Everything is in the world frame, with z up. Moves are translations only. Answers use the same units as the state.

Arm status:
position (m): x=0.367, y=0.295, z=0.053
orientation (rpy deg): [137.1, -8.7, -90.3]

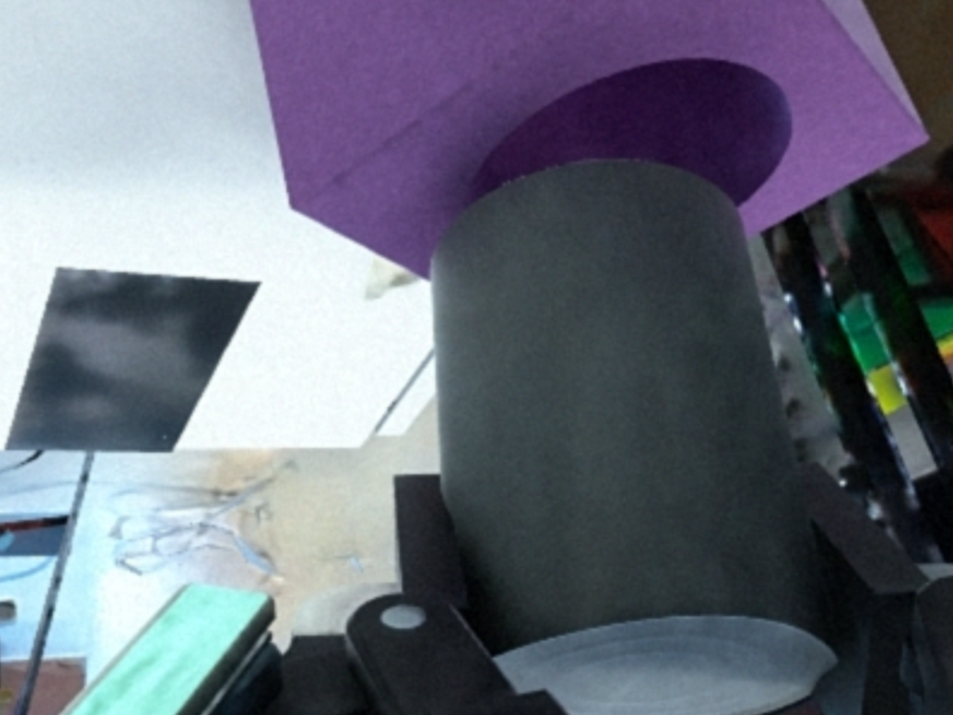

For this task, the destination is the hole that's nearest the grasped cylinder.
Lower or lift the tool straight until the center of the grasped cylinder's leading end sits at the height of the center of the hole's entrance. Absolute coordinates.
x=0.367, y=0.295, z=0.041
